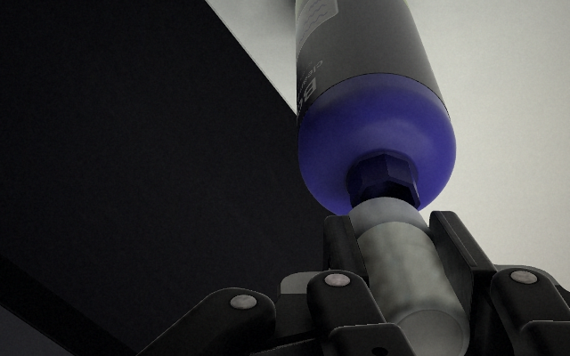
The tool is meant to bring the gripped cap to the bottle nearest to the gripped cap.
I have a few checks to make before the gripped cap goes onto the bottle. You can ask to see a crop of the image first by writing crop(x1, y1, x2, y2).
crop(250, 66, 540, 356)
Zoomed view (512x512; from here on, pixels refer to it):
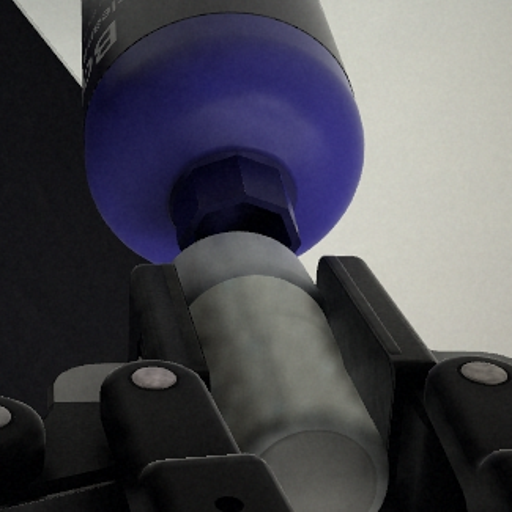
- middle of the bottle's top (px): [239, 243]
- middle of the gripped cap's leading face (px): [232, 305]
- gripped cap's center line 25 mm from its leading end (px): [264, 380]
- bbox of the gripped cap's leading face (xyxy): [153, 230, 312, 377]
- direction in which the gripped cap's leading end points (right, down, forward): [-0.03, -0.32, 0.95]
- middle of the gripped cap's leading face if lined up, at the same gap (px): [247, 286]
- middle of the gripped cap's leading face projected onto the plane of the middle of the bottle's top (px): [225, 261]
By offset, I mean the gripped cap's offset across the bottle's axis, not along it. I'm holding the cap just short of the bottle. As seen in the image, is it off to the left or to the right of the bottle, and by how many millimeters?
To the left, 3 mm
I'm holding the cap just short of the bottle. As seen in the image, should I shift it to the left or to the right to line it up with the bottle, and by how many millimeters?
To the right, 3 mm
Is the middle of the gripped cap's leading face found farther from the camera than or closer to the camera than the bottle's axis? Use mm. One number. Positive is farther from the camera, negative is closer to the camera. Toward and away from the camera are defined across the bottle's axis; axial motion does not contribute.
3
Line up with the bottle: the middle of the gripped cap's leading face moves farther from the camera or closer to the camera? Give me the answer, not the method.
closer
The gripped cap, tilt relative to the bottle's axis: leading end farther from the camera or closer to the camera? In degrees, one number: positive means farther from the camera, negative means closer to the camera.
17.6
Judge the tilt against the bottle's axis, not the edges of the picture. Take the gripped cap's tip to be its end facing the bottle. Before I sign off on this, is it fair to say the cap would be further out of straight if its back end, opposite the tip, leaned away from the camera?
No
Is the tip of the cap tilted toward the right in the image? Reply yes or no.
no
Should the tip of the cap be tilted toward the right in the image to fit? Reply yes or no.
yes
